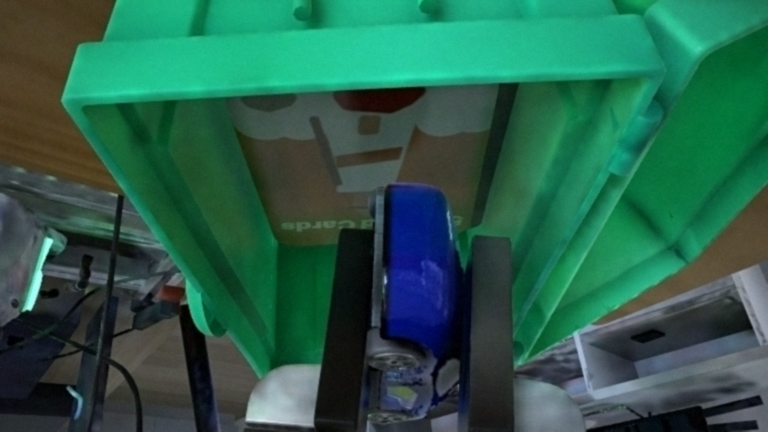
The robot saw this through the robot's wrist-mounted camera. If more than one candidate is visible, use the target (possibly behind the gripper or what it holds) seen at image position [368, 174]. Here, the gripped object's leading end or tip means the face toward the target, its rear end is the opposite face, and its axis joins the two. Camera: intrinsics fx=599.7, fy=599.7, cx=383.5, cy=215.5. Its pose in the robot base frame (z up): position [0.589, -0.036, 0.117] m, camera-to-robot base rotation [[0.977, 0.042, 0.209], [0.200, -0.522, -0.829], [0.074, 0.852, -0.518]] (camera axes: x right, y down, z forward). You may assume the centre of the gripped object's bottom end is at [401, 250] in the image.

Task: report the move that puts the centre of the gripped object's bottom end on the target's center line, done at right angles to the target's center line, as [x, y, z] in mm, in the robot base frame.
[-5.6, -4.0, 0.0]
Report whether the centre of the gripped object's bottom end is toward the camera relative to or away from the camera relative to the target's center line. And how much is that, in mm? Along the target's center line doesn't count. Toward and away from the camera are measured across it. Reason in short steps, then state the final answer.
Leading end at [401, 250], target at [368, 174]
Gap along the axis ≈ 23.7 mm
Pushed straight on, it lands at [393, 166]
Its miss has a component of 5.7 px toward the camera
Scale that way ≈ 2.31 px/mm
Offset = 5.7 / 2.31 = 2.5 mm
So: Toward, 2.5 mm
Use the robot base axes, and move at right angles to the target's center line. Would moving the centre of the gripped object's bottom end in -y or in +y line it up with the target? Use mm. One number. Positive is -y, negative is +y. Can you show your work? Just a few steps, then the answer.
Move right ≈ -6.4 mm, along [0.97, 0.25, 0.00]
Move away from the camera ≈ 2.5 mm, along [0.25, -0.97, 0.00]
y: -6.4 × 0.25 + 2.5 × -0.97 = -4.0 mm
So: 4.0
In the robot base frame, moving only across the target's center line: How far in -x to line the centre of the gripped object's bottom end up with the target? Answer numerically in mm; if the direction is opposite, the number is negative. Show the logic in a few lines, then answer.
Move right ≈ -6.4 mm, along [0.97, 0.25, 0.00]
Move away from the camera ≈ 2.5 mm, along [0.25, -0.97, 0.00]
x: -6.4 × 0.97 + 2.5 × 0.25 = -5.6 mm
So: 5.6
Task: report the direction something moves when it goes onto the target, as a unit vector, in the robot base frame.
[0.00, 0.00, -1.00]
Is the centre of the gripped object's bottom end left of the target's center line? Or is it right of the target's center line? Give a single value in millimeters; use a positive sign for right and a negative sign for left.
6.4
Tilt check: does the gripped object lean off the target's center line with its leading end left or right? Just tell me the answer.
Right
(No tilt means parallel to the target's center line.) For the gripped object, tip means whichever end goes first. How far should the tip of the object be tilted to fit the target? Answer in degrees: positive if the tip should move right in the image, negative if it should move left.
-6°
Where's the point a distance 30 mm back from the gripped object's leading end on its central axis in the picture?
[399, 379]
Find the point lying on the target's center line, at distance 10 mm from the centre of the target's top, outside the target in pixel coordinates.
[370, 208]
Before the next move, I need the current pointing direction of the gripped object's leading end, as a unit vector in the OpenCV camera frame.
[0.03, -0.85, 0.52]
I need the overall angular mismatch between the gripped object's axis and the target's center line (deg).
6 degrees
